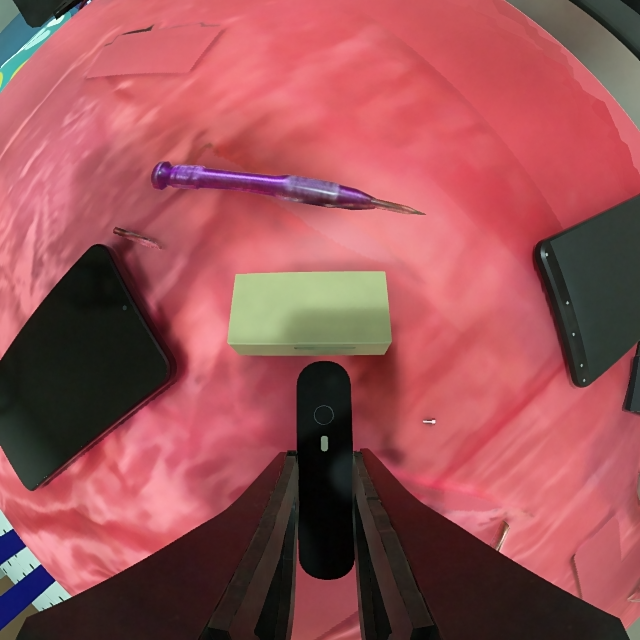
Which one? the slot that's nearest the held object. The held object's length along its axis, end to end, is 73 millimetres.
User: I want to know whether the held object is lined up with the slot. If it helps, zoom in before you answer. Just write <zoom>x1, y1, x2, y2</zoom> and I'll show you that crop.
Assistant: <zoom>240, 310, 490, 560</zoom>
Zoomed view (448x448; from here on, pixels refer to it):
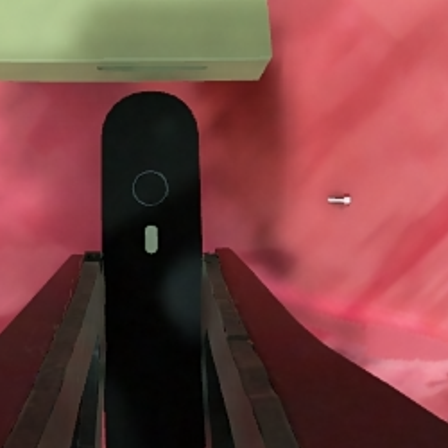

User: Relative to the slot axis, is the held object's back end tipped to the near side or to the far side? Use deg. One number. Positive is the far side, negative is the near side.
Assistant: 1
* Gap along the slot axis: 2.3 mm

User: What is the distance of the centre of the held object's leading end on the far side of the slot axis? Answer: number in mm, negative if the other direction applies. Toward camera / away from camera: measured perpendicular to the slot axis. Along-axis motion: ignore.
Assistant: 6.8

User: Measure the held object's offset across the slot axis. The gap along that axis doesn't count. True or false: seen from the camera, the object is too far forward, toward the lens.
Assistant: False
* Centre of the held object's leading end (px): [148, 91]
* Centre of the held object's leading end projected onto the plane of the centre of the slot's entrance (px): [148, 79]
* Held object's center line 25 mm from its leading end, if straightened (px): [148, 229]
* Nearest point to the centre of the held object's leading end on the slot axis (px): [152, 81]
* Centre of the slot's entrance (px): [152, 68]
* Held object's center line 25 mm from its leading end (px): [151, 229]

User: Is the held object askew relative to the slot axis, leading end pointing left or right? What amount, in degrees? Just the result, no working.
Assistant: 1° left

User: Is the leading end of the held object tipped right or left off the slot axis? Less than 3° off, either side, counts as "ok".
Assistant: ok

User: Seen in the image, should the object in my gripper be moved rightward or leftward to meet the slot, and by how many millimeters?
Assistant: Rightward, 0.6 mm

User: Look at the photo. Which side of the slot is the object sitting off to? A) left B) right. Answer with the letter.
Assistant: A
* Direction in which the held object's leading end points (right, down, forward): [-0.02, -0.93, 0.37]
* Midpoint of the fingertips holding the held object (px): [152, 280]
